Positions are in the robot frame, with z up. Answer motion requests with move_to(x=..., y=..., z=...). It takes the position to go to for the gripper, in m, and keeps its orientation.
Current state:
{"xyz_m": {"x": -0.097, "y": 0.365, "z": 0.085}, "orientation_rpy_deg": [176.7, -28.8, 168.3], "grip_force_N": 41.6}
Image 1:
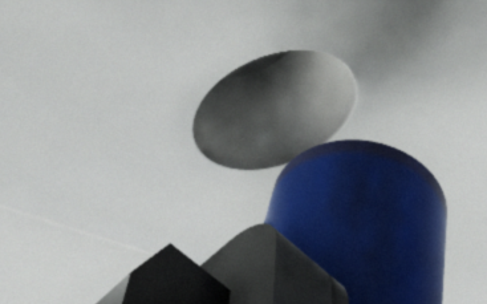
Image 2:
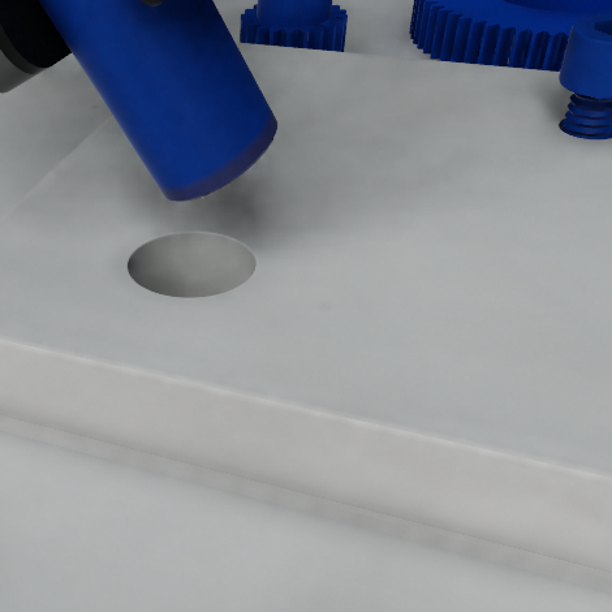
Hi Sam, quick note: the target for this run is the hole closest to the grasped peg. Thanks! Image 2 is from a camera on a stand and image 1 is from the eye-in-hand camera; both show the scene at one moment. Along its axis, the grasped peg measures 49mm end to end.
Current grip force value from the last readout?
41.6 N
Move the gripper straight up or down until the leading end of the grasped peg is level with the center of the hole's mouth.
move_to(x=-0.097, y=0.365, z=0.072)
